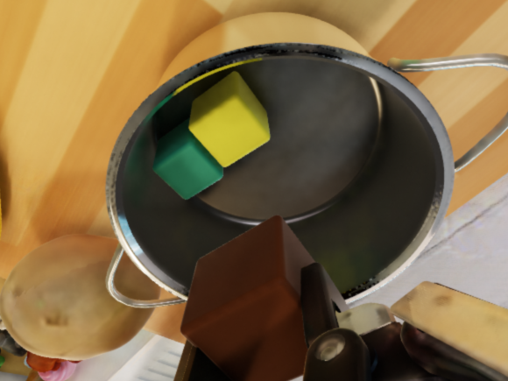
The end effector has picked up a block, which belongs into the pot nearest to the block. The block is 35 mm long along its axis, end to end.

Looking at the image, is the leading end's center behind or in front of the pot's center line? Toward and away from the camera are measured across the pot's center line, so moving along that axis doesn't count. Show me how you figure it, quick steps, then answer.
Leading end at [264, 270], pot at [277, 219]
Gap along the axis ≈ 21.2 mm
Pushed straight in, it lands at [261, 230]
Its miss has a component of 9.1 px away from the viewer
Scale that way ≈ 1.91 px/mm
Offset = 9.1 / 1.91 = 4.8 mm
So: behind

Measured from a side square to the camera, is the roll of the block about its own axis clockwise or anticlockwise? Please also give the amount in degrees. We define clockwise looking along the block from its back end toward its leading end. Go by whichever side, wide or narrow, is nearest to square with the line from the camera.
34° anticlockwise

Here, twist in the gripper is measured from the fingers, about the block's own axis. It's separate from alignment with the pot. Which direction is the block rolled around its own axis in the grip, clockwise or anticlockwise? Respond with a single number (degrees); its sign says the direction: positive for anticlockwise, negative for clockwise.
2

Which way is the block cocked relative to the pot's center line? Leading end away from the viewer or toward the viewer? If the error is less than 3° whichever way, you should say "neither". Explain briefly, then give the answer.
If it were straight, the block would be seen about 48° from end-on
It's seen about 37° from end-on
Its back end leans 48 - 37 = 11° toward the viewer, so its leading end points away from the viewer
So: away
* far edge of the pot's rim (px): [284, 313]
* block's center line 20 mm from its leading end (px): [263, 309]
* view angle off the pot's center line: 41°
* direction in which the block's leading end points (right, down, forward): [0.04, -0.51, 0.86]
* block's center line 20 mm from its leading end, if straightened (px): [267, 317]
